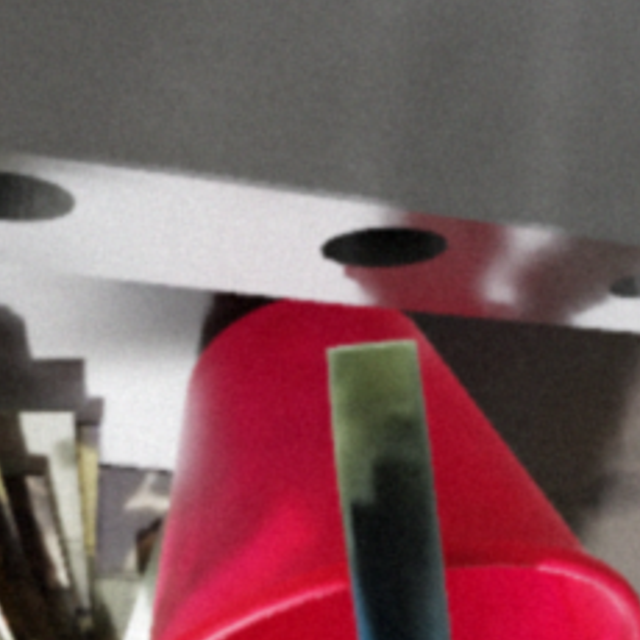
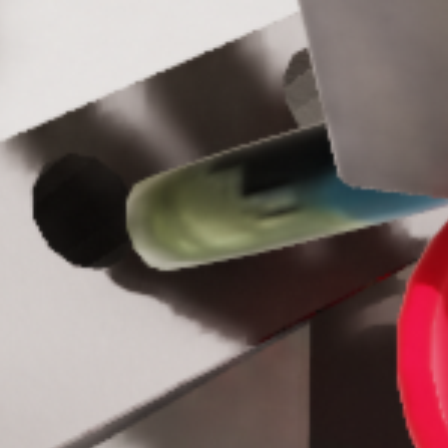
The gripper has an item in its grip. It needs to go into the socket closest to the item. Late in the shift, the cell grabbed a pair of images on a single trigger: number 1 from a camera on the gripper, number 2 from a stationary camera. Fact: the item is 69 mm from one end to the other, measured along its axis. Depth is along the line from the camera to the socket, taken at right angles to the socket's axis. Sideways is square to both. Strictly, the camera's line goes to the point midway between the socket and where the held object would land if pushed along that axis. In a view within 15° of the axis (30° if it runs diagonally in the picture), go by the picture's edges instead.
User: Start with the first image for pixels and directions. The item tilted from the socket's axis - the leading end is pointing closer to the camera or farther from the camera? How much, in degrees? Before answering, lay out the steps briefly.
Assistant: If it were straight, the item would be seen about 77° from end-on
It's seen about 95° from end-on
Its back end leans 95 - 77 = 18° farther from the camera, so its leading end points closer to the camera
=> 18° closer
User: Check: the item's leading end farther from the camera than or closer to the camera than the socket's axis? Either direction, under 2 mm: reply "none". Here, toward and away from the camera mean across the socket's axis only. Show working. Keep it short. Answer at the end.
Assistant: The first image: leading end at (371, 344), socket at (383, 248)
The second image: leading end at (156, 224), socket at (84, 211)
Let g be the gap along the axis, d the offset away from the first image's camera, and s the offset to the right in the first image
s ≈ -1.5 mm
In the first image it looks 9.8 mm out along the axis: 0.95 g + 0.31 d = 9.8
In the second image it looks 5.4 mm across the axis (down is positive): 0.95 d - 0.3 s = 5.4
Solving: g = 8.6 mm, d = 5.2 mm
=> Farther
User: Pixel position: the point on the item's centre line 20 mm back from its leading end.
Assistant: (392, 533)
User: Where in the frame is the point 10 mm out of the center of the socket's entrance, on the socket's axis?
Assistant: (386, 346)
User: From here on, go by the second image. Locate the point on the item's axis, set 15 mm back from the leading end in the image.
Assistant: (272, 193)
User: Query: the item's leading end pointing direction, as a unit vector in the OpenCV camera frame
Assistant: [-0.58, 0.14, 0.80]
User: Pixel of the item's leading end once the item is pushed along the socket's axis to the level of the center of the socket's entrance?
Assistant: (116, 251)
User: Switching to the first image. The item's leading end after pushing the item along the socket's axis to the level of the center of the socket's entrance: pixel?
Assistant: (369, 264)
